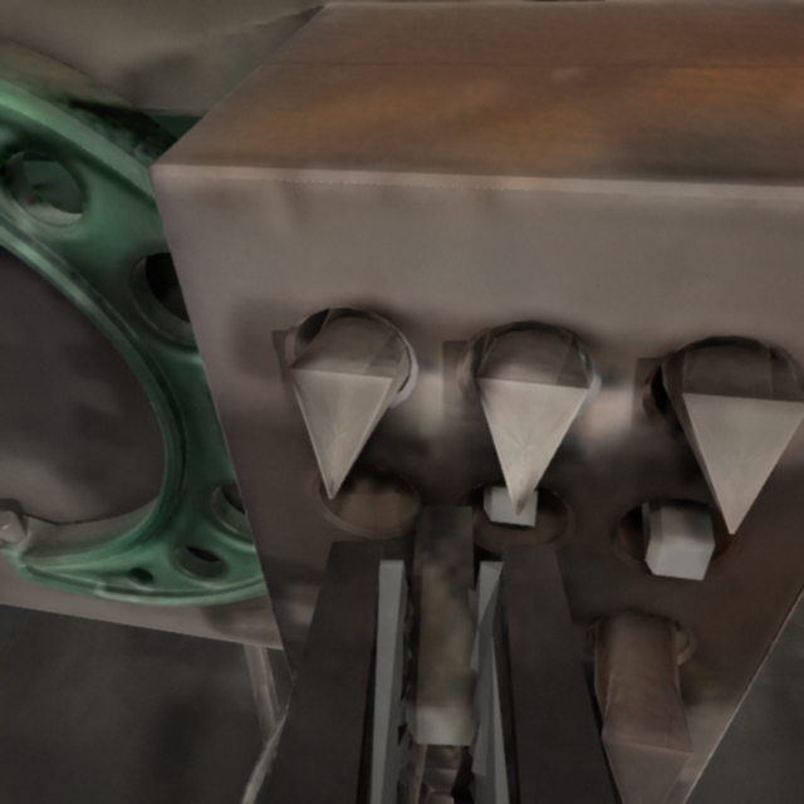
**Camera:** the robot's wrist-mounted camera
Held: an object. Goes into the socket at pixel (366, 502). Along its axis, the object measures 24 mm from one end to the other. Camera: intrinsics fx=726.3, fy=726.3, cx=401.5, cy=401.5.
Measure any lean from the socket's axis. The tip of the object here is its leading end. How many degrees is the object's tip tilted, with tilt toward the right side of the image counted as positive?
-7°
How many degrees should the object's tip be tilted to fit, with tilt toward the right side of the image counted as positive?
7°
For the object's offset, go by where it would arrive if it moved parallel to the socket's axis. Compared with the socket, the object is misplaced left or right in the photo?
Right
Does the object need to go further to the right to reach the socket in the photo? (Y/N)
N
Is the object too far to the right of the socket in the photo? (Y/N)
Y
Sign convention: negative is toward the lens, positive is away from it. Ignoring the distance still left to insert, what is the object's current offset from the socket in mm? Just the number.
-2.1
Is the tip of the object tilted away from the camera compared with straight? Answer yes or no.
yes
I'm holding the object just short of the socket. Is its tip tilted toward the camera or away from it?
Away from the camera.
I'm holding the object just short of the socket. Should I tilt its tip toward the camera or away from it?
Toward the camera.
